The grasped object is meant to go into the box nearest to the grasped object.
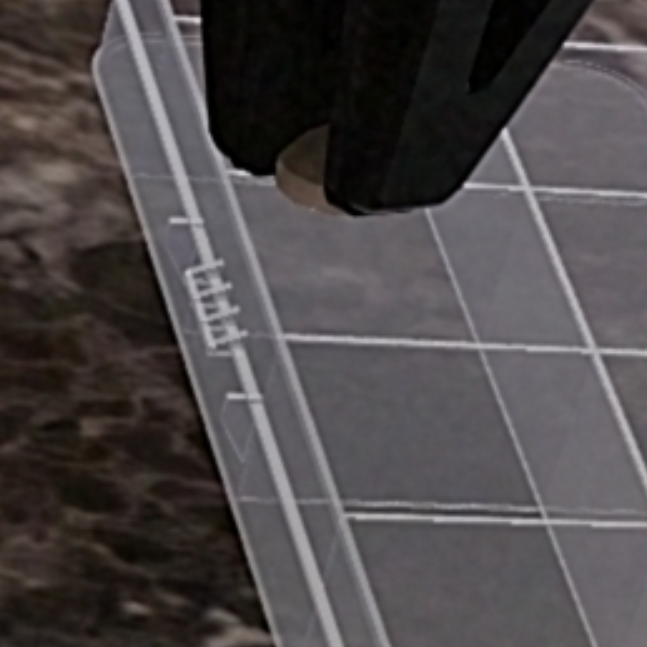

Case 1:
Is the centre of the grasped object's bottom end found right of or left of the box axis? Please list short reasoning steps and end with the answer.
Bottom at x=336, y=196, box at x=407, y=260
Gap along the axis ≈ 4.8 mm
Pushed straight in, it lands at x=324, y=236
Its miss has a component of 85.9 px left
Scale that way ≈ 10.66 px/mm
Offset = 85.9 / 10.66 = 8.1 mm
So: left

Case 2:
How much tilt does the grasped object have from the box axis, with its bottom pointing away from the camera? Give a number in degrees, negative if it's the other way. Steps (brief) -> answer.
Bottom at x=336, y=196
10 mm back along its center line: x=347, y=103
If it were straight, that would be at x=361, y=110
The difference has a component of 3.6 px away from the camera
At about 5.94 px/mm, that's 3.6 / 5.94 = 0.6 mm
Its back end leans asin(0.6 / 10) = 3° that way, so its bottom points towards the camera
So: -3

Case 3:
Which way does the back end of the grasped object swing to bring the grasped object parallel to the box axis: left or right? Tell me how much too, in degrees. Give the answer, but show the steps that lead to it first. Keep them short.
Bottom at x=336, y=196
10 mm back along its center line: x=347, y=103
If it were straight, that would be at x=361, y=110
The difference has a component of 14.9 px left
At about 10.84 px/mm, that's 14.9 / 10.84 = 1.4 mm
Its back end leans asin(1.4 / 10) = 8° that way, so its bottom points right
So: 8° right
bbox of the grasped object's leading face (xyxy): [273, 163, 399, 229]
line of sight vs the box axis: 55°
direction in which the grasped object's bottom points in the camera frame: [-0.13, 0.85, 0.51]
